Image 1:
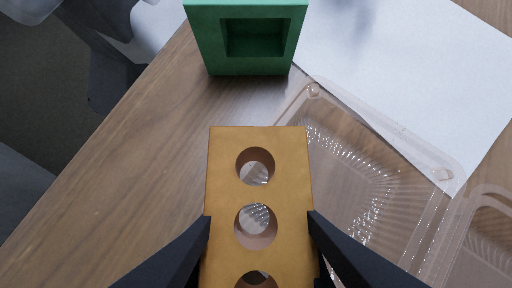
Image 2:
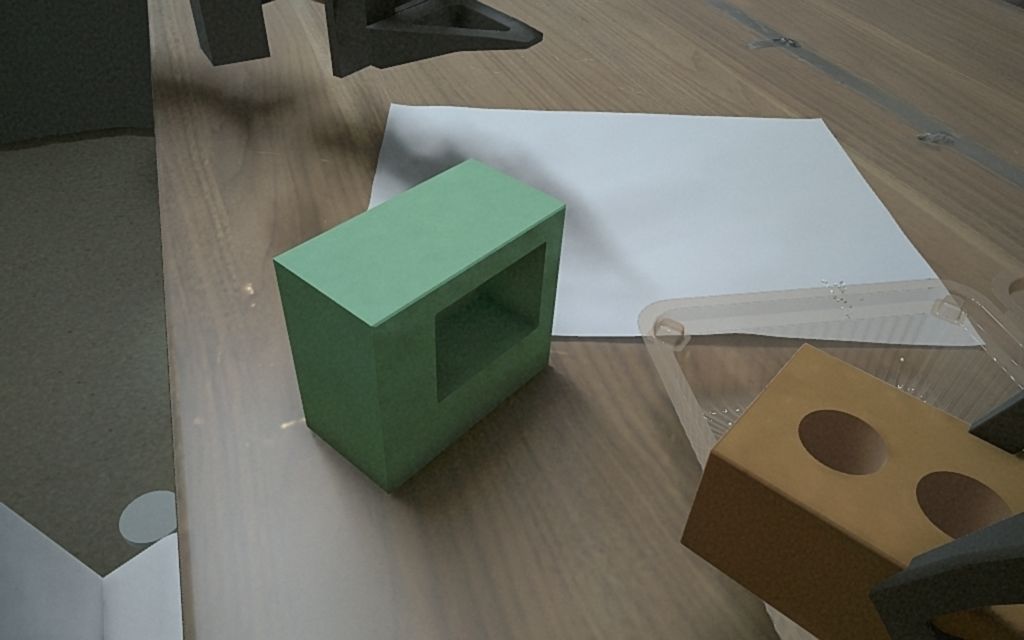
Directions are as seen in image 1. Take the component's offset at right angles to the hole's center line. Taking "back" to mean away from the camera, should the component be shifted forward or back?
back
